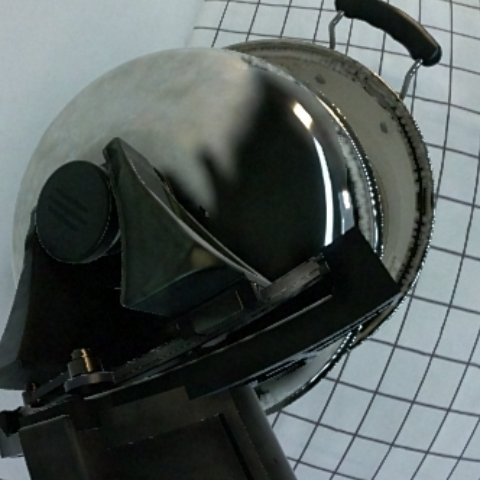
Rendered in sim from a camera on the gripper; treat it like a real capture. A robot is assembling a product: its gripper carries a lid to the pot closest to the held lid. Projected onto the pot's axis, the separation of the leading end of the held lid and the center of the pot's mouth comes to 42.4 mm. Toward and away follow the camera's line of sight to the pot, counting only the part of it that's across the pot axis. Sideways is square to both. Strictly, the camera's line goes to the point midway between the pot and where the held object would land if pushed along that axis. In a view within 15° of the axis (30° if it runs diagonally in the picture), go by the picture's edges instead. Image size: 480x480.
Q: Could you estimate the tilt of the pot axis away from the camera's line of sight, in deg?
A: 18°
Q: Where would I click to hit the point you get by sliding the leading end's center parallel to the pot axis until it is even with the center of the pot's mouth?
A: (197, 239)
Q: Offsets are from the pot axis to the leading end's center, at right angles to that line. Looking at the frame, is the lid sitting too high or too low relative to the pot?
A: Too low
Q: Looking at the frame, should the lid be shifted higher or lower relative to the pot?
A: Higher
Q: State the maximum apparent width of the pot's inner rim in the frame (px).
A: 335 px
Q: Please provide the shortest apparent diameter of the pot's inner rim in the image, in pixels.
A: 319 px
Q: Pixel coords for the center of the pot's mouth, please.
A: (251, 192)
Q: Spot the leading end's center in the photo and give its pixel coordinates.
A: (167, 231)
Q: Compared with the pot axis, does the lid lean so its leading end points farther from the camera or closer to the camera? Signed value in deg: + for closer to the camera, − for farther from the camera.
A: 0
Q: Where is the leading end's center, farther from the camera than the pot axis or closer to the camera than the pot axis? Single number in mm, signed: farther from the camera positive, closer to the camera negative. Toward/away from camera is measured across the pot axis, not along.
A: 19
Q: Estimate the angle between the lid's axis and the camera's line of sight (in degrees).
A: 27°
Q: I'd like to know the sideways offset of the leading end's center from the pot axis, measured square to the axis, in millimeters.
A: 45 mm
